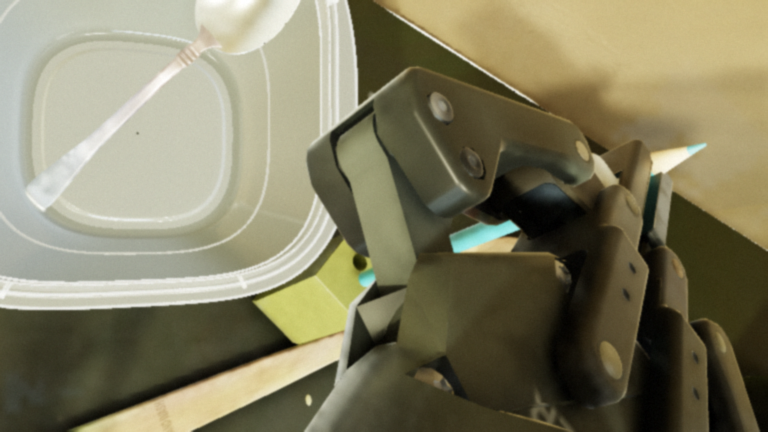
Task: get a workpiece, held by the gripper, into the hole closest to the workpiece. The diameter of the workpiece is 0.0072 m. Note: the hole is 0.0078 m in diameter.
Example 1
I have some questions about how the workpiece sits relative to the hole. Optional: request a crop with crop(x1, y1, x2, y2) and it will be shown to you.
crop(310, 220, 410, 320)
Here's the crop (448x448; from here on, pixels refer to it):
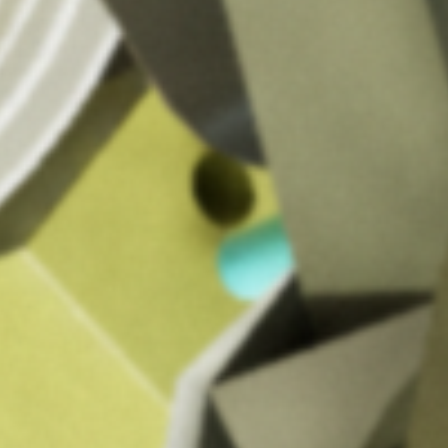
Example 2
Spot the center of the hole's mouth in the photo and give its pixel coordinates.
(223, 188)
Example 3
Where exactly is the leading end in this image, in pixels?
(241, 266)
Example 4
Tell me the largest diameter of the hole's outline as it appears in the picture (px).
79 px
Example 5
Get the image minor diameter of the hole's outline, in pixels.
60 px
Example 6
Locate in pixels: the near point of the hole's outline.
(194, 200)
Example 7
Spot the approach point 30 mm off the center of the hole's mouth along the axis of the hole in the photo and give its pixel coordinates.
(419, 105)
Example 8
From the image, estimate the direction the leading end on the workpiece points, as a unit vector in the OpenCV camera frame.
[-0.61, 0.30, 0.73]
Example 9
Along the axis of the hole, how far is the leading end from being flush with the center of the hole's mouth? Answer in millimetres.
3.6 mm
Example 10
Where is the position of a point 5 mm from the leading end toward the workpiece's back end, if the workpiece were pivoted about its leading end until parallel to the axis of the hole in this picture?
(273, 254)
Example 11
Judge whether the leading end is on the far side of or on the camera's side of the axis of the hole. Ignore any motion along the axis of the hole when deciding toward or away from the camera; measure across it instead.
camera's side
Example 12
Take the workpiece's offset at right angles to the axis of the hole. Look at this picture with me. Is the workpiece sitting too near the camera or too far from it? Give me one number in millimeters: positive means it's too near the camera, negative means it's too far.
+4.6 mm
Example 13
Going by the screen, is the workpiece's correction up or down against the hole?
The correction is up on the screen.
